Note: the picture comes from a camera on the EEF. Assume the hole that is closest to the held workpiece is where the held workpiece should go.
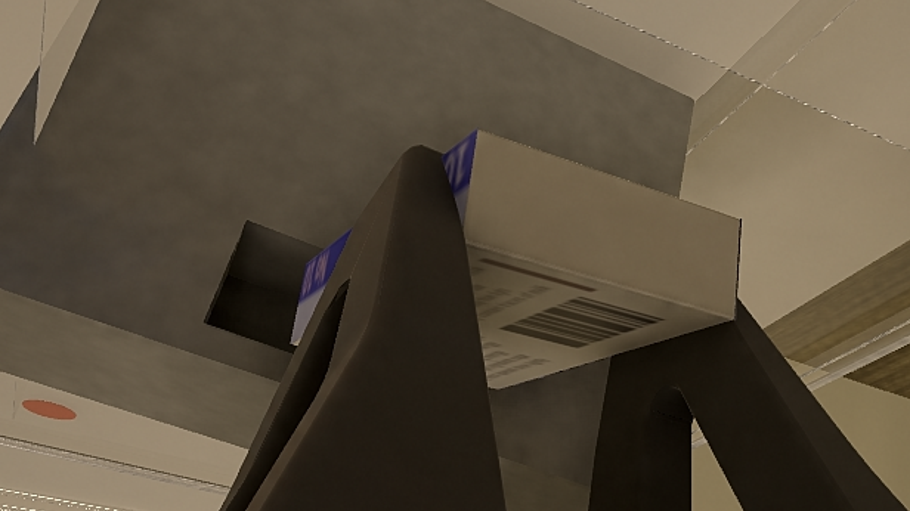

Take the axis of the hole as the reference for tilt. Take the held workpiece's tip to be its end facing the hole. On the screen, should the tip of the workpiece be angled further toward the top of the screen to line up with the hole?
No

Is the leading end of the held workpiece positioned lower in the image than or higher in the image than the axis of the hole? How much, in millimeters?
lower, 2.2 mm
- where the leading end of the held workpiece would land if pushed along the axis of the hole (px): x=399, y=338

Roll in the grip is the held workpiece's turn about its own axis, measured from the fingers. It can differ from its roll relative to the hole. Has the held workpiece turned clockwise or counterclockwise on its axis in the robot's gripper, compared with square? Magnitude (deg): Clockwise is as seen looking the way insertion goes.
counterclockwise, 4 degrees
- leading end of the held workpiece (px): x=406, y=329
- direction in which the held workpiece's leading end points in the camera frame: [-0.52, 0.23, 0.82]
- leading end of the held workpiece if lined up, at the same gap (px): x=358, y=306
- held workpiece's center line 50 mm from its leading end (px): x=597, y=237
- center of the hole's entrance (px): x=352, y=315
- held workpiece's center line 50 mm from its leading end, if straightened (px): x=551, y=142
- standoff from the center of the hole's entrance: 3.5 mm
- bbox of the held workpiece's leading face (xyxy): [290, 263, 509, 390]

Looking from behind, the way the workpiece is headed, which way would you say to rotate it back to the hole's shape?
Clockwise.

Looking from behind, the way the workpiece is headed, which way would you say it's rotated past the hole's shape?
Counterclockwise.
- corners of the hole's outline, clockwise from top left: x=246, y=219, x=483, y=309, x=457, y=410, x=202, y=322

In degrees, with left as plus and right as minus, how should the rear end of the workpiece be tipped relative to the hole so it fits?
+6°
